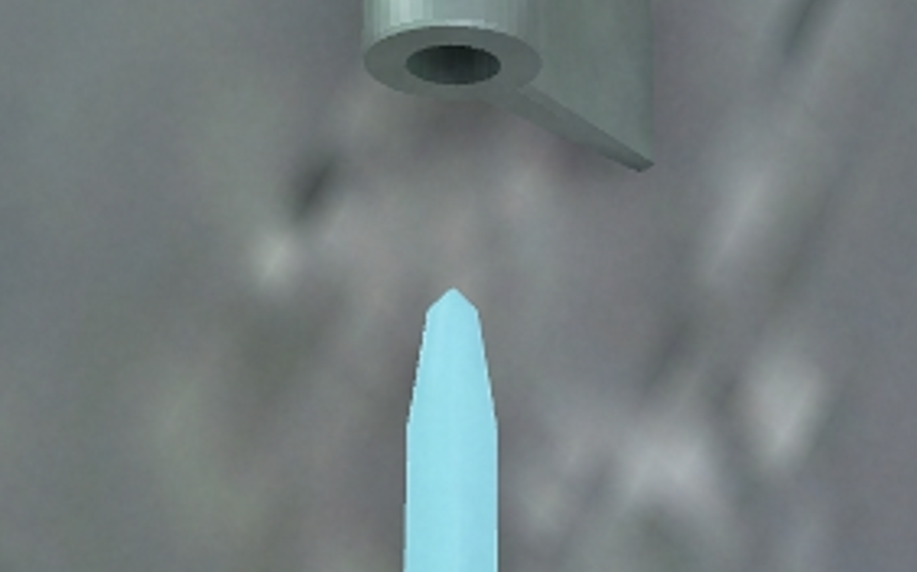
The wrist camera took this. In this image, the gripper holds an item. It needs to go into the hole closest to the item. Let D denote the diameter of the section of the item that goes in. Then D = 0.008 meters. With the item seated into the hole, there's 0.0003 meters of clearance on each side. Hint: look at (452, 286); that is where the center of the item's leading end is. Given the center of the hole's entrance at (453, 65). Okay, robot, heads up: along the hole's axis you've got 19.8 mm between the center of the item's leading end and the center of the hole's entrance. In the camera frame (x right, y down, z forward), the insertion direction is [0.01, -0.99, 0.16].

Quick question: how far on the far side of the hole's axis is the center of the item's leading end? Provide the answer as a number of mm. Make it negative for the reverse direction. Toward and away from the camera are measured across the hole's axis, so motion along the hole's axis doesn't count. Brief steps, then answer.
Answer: Leading end at (452, 286), hole at (453, 65)
Gap along the axis ≈ 19.8 mm
Pushed straight in, it lands at (455, 81)
Its miss has a component of 15.9 px further from the camera
Scale that way ≈ 4.38 px/mm
Offset = 15.9 / 4.38 = 3.6 mm
Answer: +3.6
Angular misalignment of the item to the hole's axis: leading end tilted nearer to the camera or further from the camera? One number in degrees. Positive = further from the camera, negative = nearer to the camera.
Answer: -5
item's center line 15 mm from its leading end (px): (451, 451)
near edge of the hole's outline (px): (453, 44)
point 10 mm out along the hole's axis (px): (451, 171)
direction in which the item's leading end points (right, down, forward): [0.01, -1.00, 0.07]
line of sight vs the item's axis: 83°
